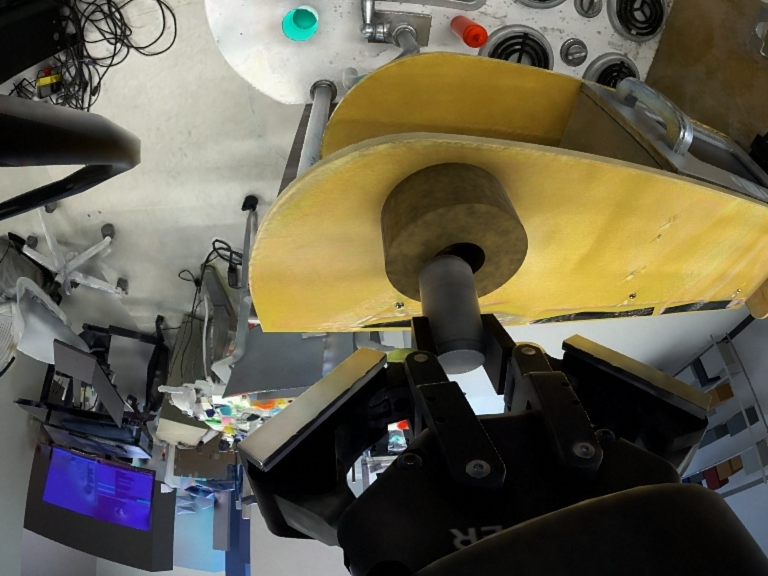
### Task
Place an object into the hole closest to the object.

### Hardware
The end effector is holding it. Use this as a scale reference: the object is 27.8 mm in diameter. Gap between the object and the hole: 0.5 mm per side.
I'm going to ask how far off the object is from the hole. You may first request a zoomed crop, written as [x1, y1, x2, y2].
[330, 190, 540, 400]
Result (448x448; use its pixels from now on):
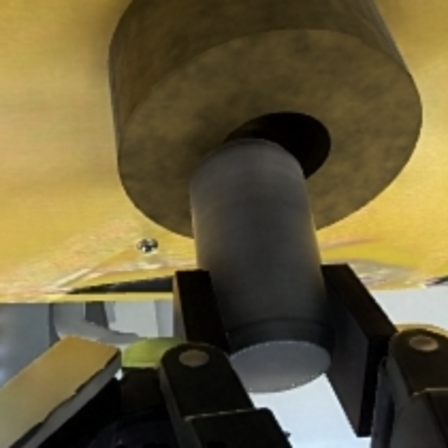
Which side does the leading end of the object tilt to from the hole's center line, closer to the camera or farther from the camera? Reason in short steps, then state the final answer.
If it were straight, the object would be seen about 51° from end-on
It's seen about 49° from end-on
Its tail end leans 51 - 49 = 2° closer to the camera, so its leading end points farther from the camera
Final answer: Farther
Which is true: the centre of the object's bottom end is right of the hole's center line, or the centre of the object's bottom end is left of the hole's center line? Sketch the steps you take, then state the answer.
Leading end at [244, 172], hole at [274, 153]
Gap along the axis ≈ 2.2 mm
Pushed straight in, it lands at [242, 165]
Its miss has a component of 33.5 px left
Scale that way ≈ 4.06 px/mm
Offset = 33.5 / 4.06 = 8.3 mm
Final answer: Left
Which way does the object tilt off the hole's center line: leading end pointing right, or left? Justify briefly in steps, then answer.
Leading end at [244, 172]
50 mm back along its center line: [271, 352]
If it were straight, that would be at [284, 353]
The difference has a component of 12.0 px left
At about 4.81 px/mm, that's 12.0 / 4.81 = 2.5 mm
Its tail end leans asin(2.5 / 50) = 3° that way, so its leading end points right
Final answer: Right
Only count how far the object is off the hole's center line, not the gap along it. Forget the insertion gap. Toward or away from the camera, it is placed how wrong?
Too far away from the camera
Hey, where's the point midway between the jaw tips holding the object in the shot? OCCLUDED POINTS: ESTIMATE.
[262, 300]
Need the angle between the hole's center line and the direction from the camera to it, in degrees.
50°
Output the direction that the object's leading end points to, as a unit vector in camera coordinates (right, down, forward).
[-0.02, -0.77, 0.64]
